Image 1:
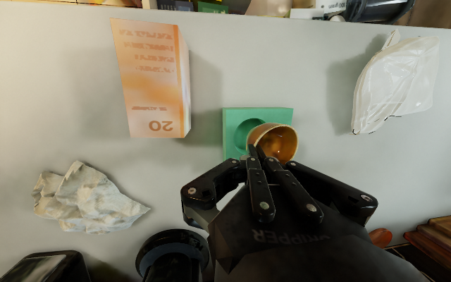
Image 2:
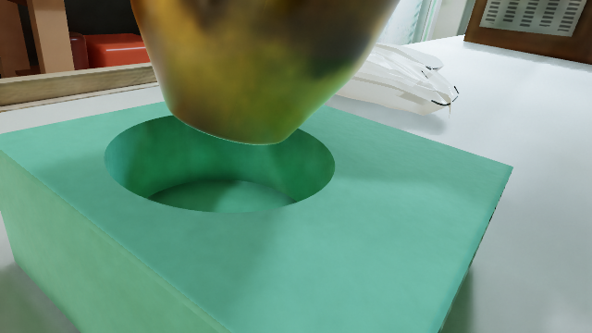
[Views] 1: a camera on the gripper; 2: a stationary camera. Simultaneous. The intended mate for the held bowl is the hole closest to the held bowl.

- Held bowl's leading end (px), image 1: [256, 136]
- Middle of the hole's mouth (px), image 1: [252, 137]
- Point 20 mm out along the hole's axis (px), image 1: [256, 141]
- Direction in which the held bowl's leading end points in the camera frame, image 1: [-0.32, -0.39, 0.86]
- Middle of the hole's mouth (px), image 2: [226, 149]
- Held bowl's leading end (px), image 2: [228, 121]
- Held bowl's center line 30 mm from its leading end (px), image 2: [254, 22]
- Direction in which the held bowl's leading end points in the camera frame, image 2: [-0.31, 0.88, 0.35]
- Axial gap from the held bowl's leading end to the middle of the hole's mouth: 7.0 mm
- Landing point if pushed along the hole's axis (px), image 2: [227, 142]
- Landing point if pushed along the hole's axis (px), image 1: [254, 135]

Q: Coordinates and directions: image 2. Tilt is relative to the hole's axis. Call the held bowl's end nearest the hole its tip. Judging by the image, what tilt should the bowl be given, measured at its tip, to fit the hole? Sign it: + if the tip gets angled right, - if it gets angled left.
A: 12°

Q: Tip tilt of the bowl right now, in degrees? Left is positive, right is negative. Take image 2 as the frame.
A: +12°

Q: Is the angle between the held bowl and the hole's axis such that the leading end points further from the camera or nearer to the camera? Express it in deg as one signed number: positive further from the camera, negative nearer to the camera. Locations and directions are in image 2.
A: -3

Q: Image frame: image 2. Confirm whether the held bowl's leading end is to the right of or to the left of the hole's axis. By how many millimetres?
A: Right, 0.1 mm

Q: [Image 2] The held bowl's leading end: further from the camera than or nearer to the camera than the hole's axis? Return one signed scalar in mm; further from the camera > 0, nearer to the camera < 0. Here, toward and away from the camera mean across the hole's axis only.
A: +5.2

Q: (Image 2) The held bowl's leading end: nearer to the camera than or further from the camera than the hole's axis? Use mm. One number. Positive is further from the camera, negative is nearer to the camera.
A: +5.2
